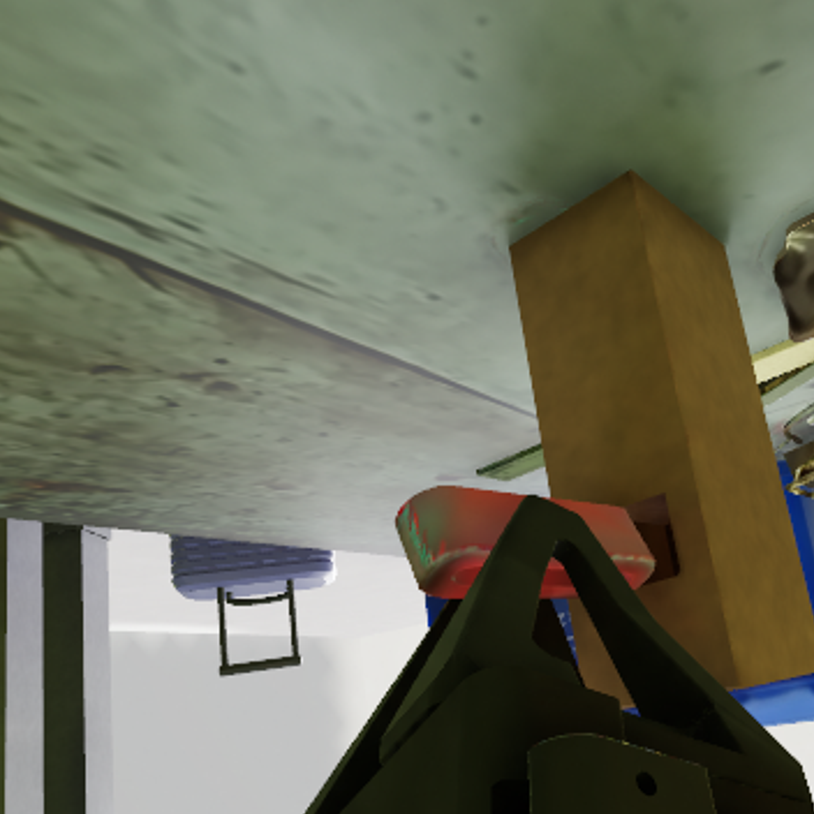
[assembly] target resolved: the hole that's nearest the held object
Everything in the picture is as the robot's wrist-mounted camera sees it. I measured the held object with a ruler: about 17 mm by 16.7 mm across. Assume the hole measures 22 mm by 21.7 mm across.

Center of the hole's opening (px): (637, 544)
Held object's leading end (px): (634, 554)
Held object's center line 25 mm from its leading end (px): (562, 550)
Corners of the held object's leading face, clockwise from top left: (630, 518), (660, 568), (637, 592), (609, 542)
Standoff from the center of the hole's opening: 1 mm
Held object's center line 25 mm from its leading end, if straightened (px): (574, 550)
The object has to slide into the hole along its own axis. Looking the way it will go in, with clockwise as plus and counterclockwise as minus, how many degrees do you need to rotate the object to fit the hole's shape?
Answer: +24°
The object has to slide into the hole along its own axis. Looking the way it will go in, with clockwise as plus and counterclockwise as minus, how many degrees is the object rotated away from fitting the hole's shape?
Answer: -24°
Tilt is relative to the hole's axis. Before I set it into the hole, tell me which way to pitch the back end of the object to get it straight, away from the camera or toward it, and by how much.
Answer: Toward the camera by 9°
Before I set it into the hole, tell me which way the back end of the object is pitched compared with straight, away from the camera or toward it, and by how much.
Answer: Away from the camera by 9°
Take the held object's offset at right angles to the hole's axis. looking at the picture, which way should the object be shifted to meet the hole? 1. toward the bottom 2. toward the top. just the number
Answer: 2
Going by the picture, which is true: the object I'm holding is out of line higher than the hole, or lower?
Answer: lower
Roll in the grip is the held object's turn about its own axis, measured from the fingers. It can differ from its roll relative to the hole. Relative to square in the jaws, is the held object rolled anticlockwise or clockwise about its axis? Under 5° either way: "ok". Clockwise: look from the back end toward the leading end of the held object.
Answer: ok
